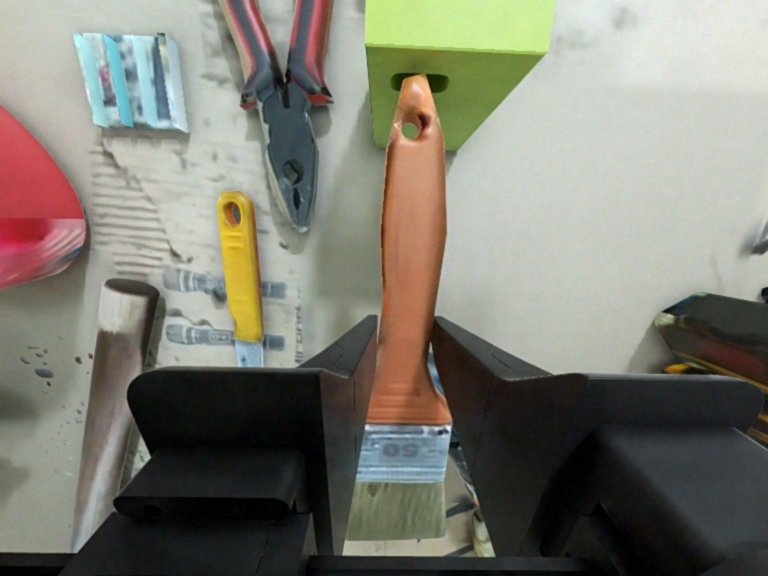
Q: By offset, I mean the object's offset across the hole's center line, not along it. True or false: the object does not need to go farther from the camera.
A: False
